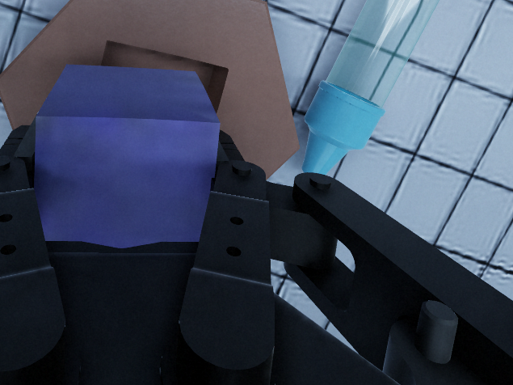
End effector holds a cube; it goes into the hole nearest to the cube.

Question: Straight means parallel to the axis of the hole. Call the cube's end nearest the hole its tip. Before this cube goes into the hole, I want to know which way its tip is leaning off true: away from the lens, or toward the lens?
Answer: Toward the lens
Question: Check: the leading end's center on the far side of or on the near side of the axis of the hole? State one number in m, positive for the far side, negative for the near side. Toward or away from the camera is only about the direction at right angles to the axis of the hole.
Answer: -0.003
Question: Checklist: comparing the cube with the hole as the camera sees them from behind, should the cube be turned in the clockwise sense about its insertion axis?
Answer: Yes
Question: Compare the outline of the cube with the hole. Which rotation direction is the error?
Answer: Counterclockwise
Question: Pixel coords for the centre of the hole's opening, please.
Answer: (152, 116)
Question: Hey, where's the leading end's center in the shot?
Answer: (127, 130)
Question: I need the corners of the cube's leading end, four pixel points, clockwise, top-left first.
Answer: (66, 63), (195, 70), (183, 191), (62, 187)
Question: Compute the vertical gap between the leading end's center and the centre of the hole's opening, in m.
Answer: 0.021
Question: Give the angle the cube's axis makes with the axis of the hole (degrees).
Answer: 2
